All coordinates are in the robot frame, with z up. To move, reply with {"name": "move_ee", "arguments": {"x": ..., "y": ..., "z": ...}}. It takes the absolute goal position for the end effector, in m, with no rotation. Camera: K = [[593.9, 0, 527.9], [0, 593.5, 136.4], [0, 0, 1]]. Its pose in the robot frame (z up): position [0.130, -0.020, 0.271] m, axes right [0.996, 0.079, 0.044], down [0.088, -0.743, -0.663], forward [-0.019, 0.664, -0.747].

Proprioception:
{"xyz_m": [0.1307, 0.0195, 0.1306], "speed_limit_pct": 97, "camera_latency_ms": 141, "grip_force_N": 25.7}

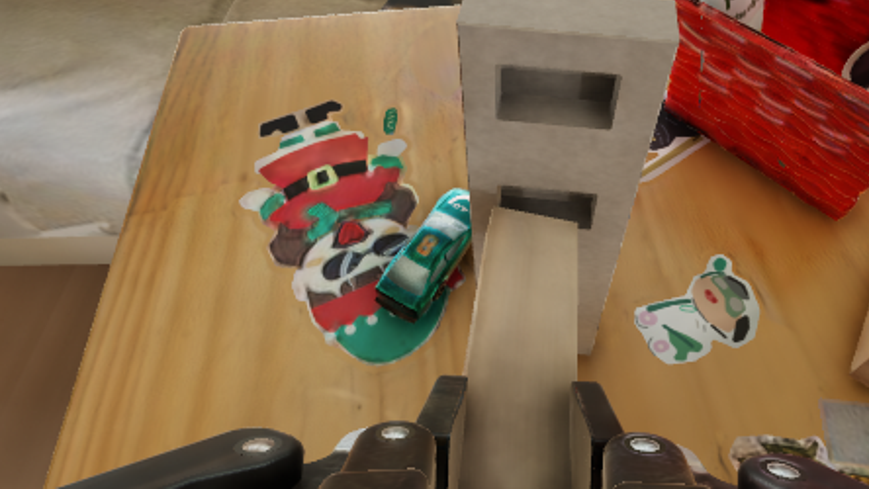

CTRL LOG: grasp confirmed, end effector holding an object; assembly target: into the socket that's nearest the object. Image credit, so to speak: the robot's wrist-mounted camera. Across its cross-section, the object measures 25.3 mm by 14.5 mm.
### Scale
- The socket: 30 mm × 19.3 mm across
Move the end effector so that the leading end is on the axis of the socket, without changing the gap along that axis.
{"name": "move_ee", "arguments": {"x": 0.1344, "y": 0.0194, "z": 0.1305}}
